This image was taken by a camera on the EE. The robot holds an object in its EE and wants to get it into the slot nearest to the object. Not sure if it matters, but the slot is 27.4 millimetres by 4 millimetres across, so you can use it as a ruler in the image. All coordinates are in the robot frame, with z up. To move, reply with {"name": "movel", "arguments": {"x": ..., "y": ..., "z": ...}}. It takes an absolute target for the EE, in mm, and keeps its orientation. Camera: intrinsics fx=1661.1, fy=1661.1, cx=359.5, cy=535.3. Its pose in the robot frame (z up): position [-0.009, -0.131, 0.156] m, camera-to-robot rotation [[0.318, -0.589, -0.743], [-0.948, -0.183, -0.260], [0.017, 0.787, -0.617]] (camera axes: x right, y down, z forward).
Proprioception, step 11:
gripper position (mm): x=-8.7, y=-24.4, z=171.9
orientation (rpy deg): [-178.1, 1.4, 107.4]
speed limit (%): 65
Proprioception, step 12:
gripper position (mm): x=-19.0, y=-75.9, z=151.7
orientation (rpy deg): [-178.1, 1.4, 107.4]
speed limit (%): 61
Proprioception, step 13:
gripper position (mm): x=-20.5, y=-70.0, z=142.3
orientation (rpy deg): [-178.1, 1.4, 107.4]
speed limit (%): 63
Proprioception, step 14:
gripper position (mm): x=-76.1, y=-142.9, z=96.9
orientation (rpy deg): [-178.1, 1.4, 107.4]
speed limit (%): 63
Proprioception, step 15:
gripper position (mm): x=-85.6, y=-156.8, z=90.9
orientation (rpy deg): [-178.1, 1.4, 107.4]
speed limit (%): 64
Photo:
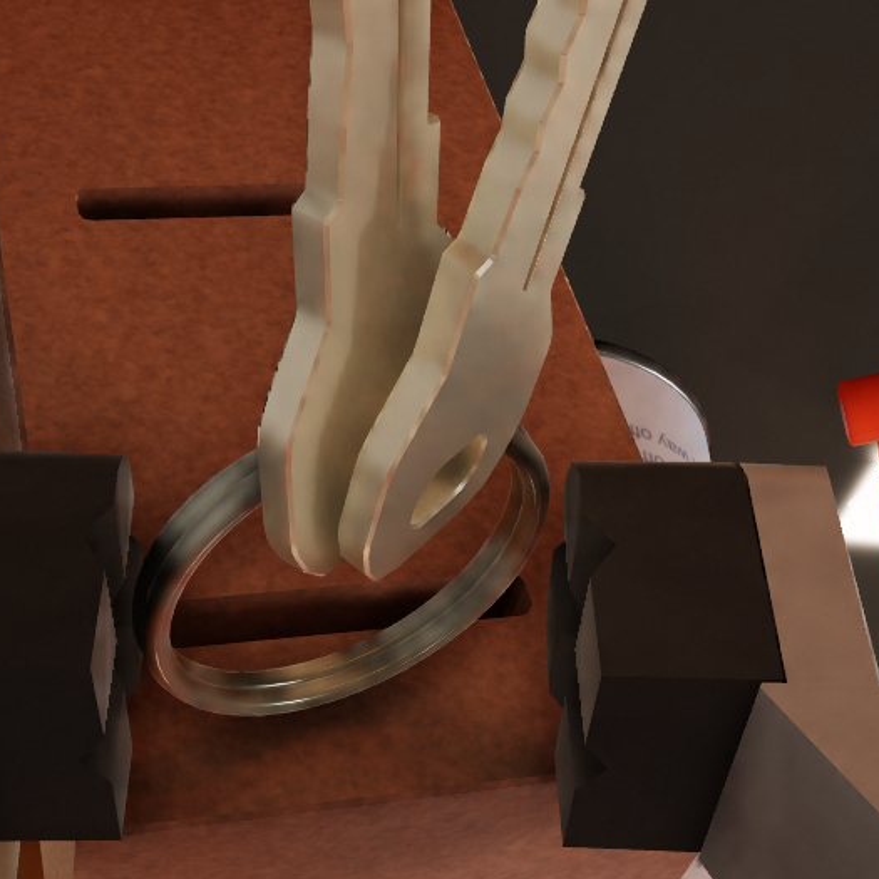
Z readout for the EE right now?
90.9 mm
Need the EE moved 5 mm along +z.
{"name": "movel", "arguments": {"x": -85.6, "y": -156.8, "z": 95.9}}
